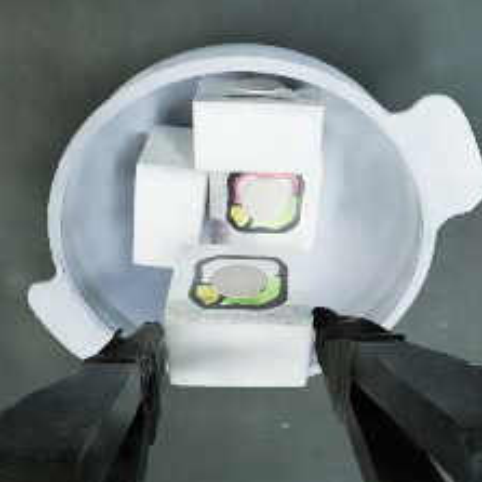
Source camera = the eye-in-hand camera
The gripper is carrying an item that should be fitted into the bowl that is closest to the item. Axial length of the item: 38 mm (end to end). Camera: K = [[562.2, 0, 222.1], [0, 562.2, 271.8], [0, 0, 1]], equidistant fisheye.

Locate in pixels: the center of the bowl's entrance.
(242, 249)

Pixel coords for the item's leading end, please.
(240, 274)

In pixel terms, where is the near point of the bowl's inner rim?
(244, 67)

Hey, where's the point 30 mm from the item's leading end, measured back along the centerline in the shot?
(238, 337)

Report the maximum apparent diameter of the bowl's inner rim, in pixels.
361 px

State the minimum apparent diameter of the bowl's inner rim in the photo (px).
305 px

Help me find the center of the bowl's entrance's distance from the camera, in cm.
17.0 cm

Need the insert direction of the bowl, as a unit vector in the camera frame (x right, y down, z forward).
[0.04, -0.57, 0.82]

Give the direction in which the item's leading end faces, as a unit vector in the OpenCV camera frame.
[0.04, -0.56, 0.83]

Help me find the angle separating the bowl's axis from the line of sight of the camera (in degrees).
32.3°

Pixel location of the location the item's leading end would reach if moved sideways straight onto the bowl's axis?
(242, 252)

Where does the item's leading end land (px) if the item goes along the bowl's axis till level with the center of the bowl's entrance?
(240, 271)

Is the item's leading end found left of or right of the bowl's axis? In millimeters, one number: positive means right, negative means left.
-0.4

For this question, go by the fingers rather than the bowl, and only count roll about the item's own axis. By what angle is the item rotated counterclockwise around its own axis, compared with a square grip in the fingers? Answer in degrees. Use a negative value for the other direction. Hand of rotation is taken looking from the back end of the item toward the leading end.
0.1

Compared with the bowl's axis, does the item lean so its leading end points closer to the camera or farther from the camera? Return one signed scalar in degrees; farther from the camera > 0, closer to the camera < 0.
0.7

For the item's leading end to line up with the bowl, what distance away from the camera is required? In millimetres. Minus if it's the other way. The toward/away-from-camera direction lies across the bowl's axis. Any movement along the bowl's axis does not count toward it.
-7.9
